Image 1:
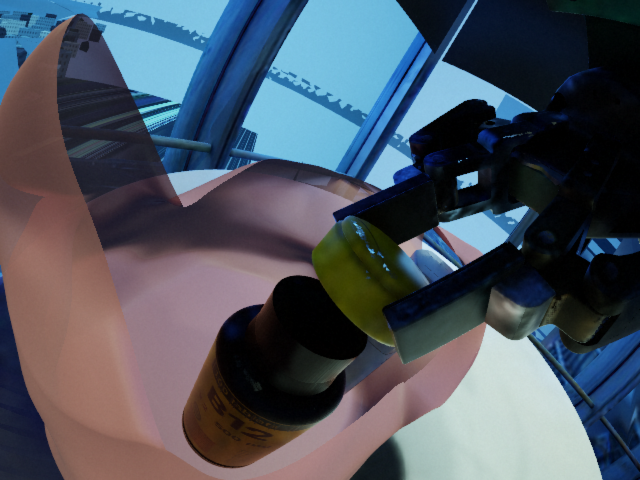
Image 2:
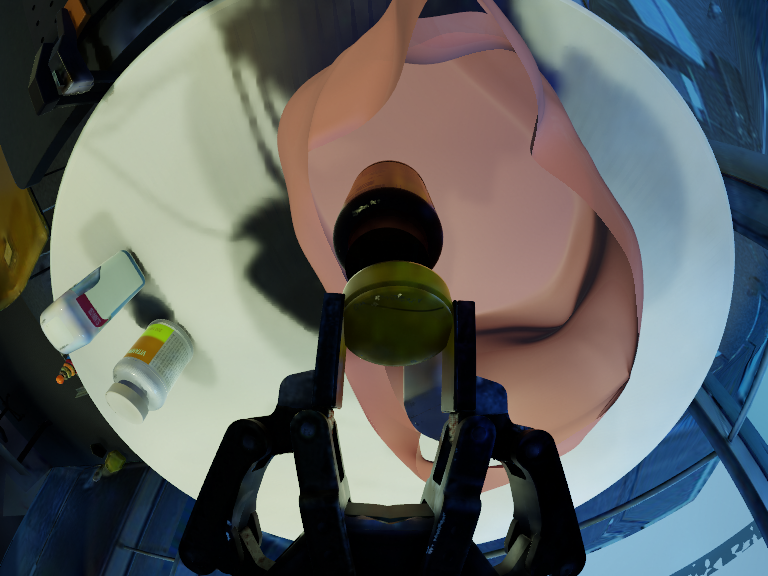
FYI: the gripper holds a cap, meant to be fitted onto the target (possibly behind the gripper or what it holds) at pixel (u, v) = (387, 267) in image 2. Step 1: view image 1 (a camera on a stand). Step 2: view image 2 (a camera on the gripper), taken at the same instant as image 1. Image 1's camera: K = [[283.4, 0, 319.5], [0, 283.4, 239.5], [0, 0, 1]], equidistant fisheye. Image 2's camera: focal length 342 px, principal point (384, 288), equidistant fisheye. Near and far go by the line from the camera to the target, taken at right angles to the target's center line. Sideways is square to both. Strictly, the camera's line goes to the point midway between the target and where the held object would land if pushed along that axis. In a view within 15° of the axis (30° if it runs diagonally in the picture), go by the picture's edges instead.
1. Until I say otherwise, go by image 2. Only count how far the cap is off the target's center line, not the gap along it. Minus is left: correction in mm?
-3.3 mm
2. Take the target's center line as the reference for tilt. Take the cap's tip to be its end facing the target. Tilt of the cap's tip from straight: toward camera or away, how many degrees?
Toward, 12°
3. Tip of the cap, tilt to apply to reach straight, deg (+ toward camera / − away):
-12°
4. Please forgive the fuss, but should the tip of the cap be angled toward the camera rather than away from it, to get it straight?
No
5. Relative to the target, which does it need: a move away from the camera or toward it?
toward
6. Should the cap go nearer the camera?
Yes
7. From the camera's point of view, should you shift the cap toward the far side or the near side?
The near side
